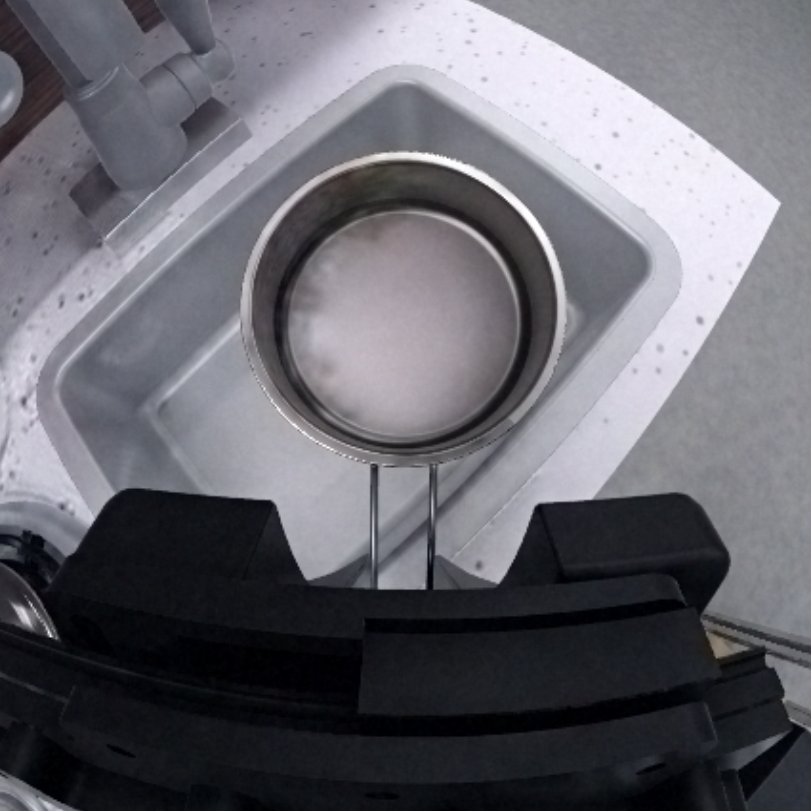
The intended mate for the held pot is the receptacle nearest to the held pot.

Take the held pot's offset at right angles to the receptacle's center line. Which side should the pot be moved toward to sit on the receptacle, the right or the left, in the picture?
left

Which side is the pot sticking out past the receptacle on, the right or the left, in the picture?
right

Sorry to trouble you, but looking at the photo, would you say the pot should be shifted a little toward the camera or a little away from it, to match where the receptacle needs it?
away

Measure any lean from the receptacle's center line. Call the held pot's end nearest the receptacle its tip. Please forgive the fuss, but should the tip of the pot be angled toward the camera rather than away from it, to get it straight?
Yes

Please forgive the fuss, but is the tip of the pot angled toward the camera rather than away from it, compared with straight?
No
